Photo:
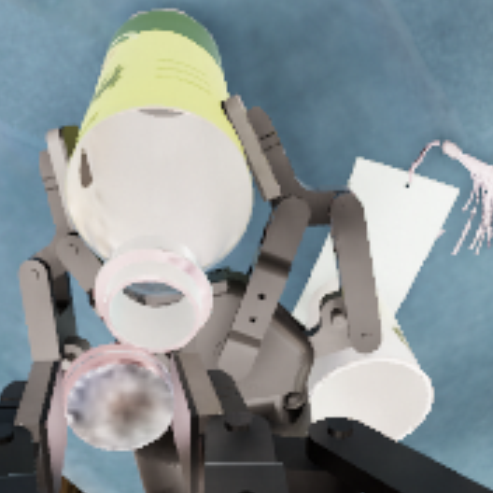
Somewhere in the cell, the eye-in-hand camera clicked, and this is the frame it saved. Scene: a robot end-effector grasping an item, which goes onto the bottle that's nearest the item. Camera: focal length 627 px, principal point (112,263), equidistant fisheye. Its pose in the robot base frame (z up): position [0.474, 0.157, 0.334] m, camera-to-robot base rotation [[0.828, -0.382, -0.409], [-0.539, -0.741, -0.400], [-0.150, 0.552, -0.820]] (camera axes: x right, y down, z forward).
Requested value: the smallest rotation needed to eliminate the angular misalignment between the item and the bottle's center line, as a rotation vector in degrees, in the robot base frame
[5, -14, 0]

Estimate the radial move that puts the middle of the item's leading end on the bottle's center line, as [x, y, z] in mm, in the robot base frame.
[15.3, 10.3, 0.0]

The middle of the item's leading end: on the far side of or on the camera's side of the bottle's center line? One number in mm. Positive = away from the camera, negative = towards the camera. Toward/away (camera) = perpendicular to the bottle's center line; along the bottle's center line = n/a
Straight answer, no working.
+18

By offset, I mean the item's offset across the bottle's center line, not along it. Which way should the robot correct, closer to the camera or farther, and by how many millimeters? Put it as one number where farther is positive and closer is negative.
-18 mm

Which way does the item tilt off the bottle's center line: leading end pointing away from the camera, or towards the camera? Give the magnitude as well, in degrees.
13 deg away

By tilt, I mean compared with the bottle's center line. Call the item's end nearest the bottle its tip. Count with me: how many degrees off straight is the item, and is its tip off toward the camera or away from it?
13 degrees, away from the camera.

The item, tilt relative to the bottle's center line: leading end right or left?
Left

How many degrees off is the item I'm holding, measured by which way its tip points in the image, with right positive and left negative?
-8°

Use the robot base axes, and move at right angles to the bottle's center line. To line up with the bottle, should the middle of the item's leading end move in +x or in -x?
+x
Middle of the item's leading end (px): (117,390)
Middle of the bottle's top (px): (152,316)
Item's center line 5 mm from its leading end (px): (117,401)
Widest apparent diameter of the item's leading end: 110 px
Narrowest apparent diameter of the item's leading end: 90 px
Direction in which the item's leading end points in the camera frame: [-0.01, -0.38, 0.93]
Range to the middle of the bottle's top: 15.8 cm
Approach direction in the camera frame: [0.15, -0.55, 0.82]
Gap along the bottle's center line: 11 mm
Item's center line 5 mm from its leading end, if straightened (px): (114,404)
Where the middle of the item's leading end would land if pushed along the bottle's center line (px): (123,362)
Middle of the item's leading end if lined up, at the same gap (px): (147,344)
